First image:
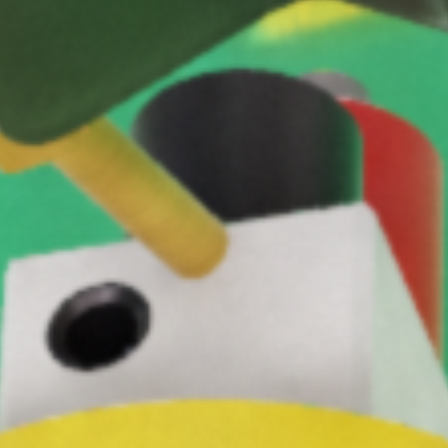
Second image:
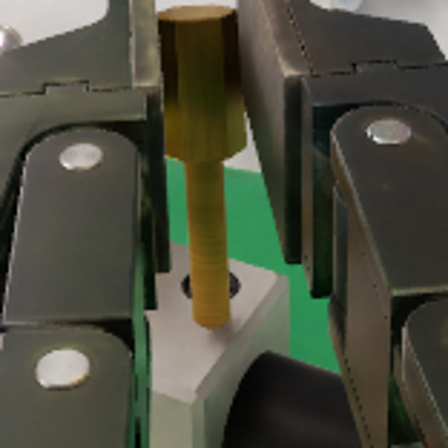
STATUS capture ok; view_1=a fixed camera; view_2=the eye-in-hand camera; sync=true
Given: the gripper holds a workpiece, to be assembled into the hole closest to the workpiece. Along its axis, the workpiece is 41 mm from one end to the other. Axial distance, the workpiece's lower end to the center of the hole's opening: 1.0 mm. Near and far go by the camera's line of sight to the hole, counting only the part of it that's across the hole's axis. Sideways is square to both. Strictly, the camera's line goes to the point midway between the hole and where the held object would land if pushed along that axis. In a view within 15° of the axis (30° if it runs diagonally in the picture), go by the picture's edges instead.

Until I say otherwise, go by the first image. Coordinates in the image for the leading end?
(203, 253)
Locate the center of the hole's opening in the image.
(98, 326)
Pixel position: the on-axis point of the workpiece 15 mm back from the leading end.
(99, 158)
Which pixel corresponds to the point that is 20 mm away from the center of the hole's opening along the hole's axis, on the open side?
(12, 153)
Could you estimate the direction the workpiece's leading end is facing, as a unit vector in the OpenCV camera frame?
[0.47, 0.44, 0.77]
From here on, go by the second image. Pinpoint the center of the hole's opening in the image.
(210, 285)
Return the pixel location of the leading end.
(212, 323)
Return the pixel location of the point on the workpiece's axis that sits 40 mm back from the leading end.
(196, 19)
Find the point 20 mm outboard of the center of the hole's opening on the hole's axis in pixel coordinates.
(207, 158)
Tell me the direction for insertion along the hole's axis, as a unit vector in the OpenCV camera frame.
[0.03, 0.93, 0.37]
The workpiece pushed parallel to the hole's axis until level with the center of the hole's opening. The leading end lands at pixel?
(212, 329)
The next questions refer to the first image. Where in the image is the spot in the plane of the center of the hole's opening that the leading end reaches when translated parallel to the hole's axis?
(207, 262)
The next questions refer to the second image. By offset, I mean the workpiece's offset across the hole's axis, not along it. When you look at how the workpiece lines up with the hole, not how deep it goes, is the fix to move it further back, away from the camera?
Yes
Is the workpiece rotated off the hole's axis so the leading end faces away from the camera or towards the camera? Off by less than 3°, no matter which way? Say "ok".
towards
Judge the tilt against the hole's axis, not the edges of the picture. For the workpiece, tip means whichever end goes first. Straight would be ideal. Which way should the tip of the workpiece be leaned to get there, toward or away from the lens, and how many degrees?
Away from the lens, 15.0°
